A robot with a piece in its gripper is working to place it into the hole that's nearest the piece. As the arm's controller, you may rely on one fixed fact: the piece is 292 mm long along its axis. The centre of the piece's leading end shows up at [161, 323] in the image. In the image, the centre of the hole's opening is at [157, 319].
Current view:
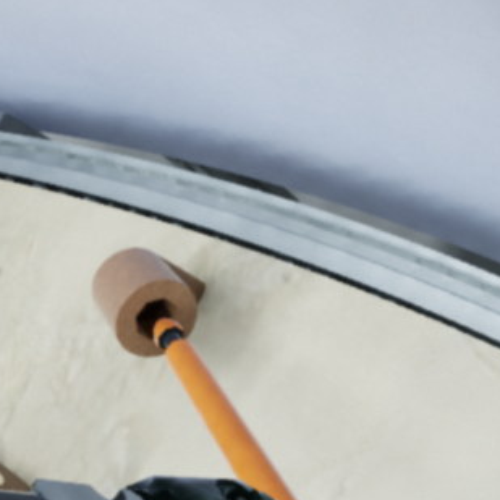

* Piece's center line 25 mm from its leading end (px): [180, 353]
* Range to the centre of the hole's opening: 30.1 cm
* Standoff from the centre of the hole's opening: 0.39 cm
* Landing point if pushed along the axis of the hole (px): [157, 319]
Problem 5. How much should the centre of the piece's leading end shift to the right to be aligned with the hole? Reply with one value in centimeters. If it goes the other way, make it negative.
-0.03
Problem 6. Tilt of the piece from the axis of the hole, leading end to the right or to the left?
Right
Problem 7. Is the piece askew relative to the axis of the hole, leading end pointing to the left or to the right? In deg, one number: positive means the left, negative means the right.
-3
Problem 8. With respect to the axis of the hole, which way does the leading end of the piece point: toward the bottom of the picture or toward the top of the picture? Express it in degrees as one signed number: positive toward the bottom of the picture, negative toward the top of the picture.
0
